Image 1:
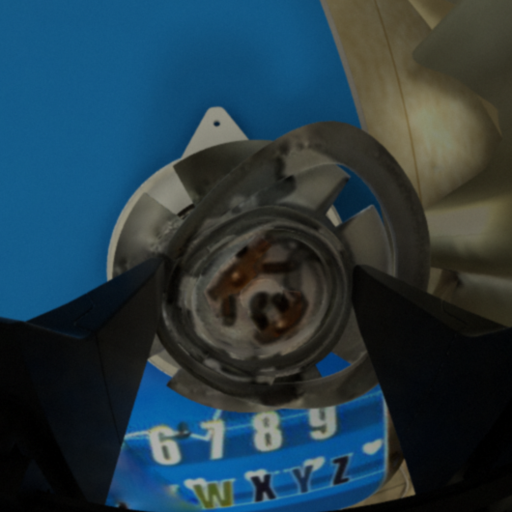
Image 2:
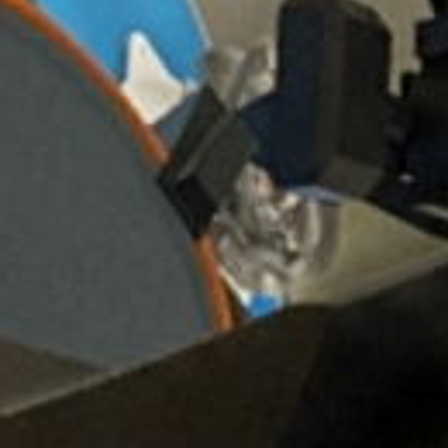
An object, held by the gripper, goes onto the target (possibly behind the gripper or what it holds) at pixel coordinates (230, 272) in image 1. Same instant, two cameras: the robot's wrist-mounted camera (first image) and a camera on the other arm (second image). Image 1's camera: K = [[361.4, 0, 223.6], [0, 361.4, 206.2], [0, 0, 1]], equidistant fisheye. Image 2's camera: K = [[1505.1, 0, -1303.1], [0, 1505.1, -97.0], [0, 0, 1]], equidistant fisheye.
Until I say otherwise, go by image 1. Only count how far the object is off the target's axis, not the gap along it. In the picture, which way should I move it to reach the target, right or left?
left

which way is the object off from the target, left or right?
right

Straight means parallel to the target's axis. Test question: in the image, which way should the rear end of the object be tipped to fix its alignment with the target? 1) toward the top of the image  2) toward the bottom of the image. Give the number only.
1

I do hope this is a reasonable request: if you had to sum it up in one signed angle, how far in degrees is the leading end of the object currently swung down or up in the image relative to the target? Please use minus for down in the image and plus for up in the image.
+7°

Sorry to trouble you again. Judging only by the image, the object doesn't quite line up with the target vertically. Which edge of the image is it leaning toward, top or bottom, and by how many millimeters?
Bottom, 3.0 mm

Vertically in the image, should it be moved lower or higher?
Higher
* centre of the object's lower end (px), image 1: (256, 287)
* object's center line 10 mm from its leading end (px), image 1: (259, 294)
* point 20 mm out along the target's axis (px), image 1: (230, 276)
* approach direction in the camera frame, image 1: [0.00, 0.11, 0.99]
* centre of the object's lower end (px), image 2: (248, 170)
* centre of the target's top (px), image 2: (189, 193)
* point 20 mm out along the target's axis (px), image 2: (222, 170)
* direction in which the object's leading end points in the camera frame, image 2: [0.03, 0.45, 0.89]
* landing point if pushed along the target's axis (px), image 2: (202, 202)
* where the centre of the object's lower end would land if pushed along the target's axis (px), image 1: (250, 279)
